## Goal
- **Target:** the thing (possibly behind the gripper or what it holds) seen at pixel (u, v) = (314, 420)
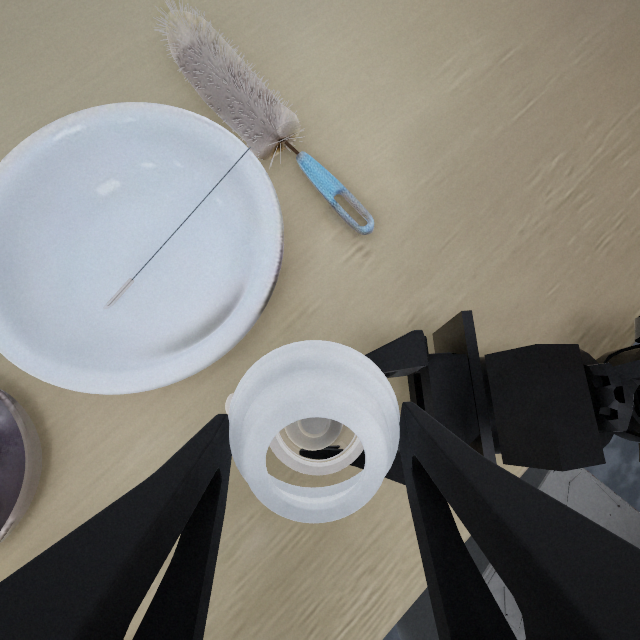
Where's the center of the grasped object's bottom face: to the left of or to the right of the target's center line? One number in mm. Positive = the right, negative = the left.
-0.4

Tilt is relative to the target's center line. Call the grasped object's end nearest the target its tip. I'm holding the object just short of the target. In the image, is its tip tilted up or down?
Up

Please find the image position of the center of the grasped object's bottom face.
[314, 420]

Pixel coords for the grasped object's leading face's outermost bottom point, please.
[313, 494]

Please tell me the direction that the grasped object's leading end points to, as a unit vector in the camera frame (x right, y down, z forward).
[-0.03, -0.20, 0.98]

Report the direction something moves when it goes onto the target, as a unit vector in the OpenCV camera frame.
[-0.03, 0.23, 0.97]

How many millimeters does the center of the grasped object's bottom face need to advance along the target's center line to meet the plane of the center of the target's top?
Hard to tell when looking along the axis: roughly 17 to 32 mm. A look from the side would settle it.

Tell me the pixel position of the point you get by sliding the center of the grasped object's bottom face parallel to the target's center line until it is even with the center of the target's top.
[313, 419]

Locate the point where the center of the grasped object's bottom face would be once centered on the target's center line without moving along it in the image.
[315, 422]

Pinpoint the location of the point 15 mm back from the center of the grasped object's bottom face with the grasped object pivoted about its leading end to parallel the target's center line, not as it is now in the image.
[315, 421]

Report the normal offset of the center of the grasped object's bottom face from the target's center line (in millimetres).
0.7
